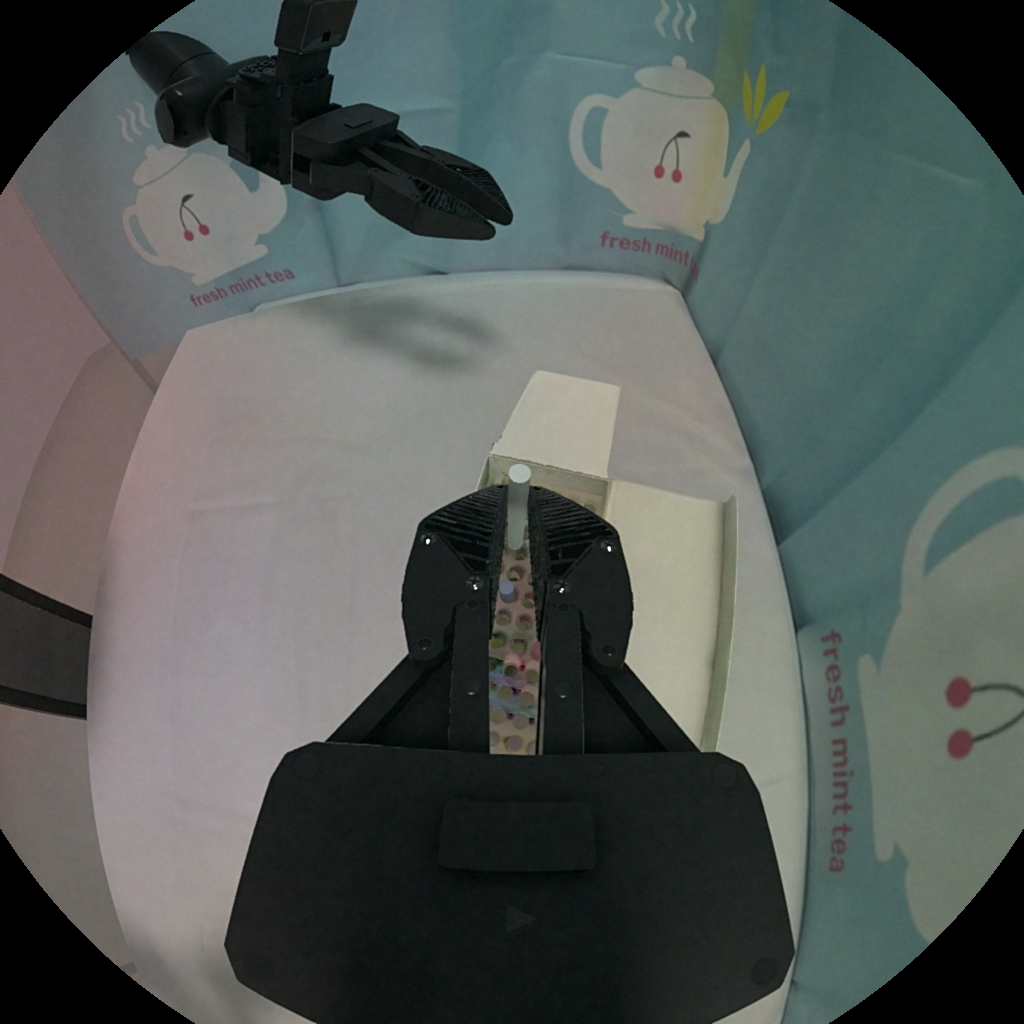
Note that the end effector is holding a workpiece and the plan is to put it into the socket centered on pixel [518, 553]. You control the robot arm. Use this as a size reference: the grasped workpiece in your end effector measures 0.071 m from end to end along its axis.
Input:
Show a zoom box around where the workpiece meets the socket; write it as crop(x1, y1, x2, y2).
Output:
crop(480, 500, 580, 600)
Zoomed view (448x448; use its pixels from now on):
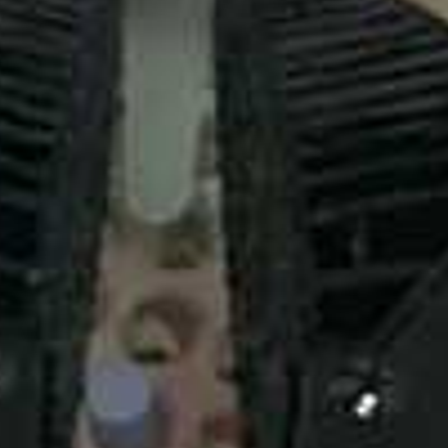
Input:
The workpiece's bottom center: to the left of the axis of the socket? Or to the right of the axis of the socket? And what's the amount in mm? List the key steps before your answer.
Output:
Bottom at [157, 193], socket at [173, 240]
Gap along the axis ≈ 28.2 mm
Pushed straight in, it lands at [158, 272]
Its miss has a component of 15.5 px to the left
Scale that way ≈ 7.48 px/mm
Offset = 15.5 / 7.48 = 2.1 mm
So: 2.1 mm left
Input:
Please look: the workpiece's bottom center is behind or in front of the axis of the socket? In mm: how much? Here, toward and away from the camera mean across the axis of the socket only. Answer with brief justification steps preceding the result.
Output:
Bottom at [157, 193], socket at [173, 240]
Gap along the axis ≈ 28.2 mm
Pushed straight in, it lands at [158, 272]
Its miss has a component of 31.9 px toward the viewer
Scale that way ≈ 7.01 px/mm
Offset = 31.9 / 7.01 = 4.6 mm
So: 4.6 mm in front
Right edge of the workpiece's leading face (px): [190, 194]
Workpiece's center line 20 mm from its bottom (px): [161, 124]
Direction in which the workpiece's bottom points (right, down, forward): [-0.02, 0.45, 0.89]
